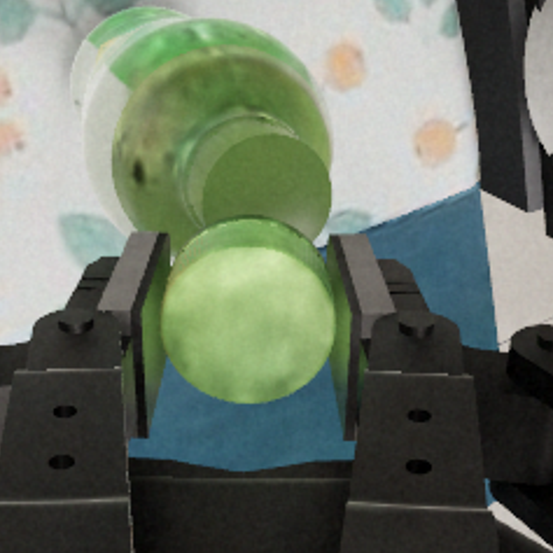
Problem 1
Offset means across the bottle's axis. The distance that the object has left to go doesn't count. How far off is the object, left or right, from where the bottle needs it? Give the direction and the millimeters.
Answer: 4.7 mm left
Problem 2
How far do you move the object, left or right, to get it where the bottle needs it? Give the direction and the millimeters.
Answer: 4.7 mm right
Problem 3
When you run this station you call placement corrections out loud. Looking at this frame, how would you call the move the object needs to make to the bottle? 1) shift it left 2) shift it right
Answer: 2
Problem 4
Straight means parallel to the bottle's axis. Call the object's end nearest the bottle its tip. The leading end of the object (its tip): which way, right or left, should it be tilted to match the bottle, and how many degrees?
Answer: Left, 14°
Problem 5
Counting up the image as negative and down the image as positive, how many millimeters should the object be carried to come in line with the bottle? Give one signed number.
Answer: -16.3 mm
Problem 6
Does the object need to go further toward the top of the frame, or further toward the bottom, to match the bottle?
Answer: Further toward the top
